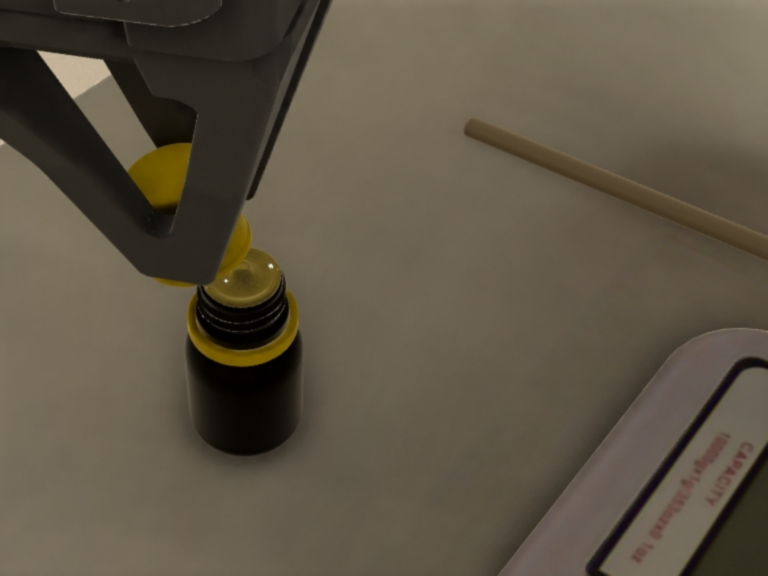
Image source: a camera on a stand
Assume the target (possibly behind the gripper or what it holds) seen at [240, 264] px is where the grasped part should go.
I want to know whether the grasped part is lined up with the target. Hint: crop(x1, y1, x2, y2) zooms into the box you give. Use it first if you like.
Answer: crop(130, 160, 290, 320)
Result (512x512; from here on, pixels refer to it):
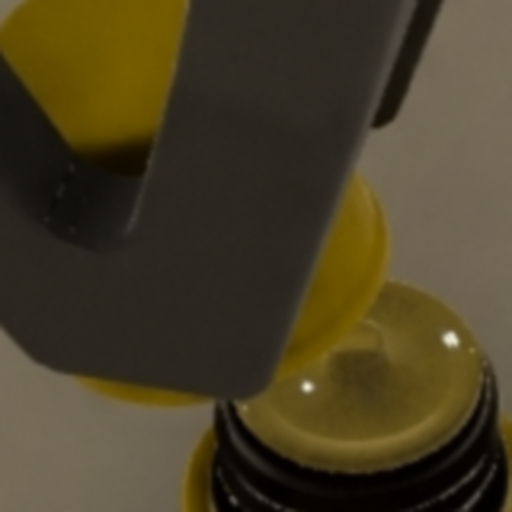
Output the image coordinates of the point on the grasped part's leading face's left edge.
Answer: x=43, y=318
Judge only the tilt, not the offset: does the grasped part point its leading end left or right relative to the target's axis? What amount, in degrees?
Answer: Right, 13°
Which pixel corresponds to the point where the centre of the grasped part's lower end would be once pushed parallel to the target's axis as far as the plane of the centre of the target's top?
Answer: x=220, y=325
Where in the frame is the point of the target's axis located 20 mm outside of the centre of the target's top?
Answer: x=346, y=105
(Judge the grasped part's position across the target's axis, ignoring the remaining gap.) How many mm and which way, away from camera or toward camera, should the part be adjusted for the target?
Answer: 1 mm toward the camera.
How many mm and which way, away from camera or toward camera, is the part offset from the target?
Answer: 1 mm away from the camera.
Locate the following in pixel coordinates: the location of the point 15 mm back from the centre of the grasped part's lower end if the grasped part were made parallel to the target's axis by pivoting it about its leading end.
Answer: x=204, y=105
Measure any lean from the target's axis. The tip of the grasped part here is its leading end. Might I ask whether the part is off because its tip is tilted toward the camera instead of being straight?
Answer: Yes
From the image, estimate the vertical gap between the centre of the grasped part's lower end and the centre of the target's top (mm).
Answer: 4 mm
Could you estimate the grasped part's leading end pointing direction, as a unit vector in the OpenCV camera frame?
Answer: [0.18, 0.70, 0.69]
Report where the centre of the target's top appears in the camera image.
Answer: x=354, y=335
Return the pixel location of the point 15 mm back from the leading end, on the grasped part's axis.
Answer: x=146, y=95
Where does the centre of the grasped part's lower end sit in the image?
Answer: x=217, y=280
